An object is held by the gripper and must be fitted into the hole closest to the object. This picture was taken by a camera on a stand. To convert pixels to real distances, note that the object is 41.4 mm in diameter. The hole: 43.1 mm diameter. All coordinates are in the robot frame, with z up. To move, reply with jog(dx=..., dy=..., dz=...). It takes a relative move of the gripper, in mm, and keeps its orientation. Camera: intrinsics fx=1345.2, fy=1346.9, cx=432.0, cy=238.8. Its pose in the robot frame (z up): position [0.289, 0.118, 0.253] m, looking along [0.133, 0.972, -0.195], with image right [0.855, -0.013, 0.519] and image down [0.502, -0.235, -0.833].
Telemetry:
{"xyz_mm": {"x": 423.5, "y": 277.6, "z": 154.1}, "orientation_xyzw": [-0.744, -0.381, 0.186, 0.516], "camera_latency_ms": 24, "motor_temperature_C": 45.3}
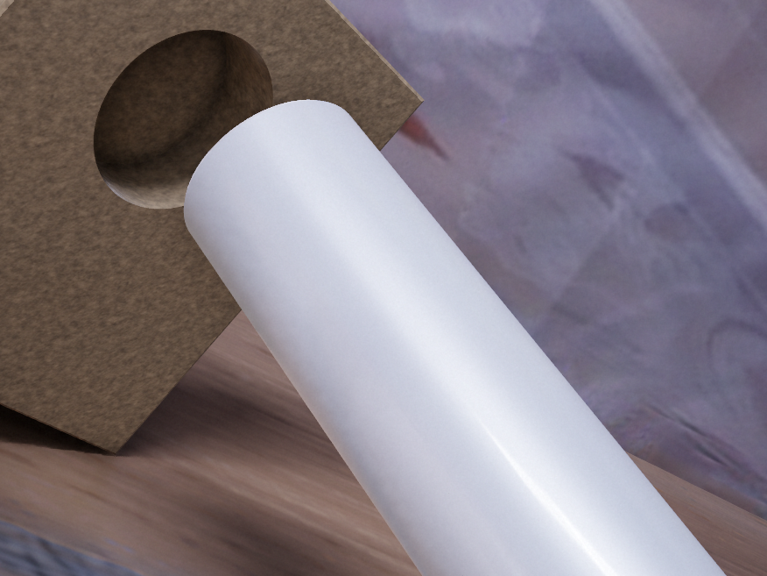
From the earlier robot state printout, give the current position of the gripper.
{"x": 423.5, "y": 277.6, "z": 154.1}
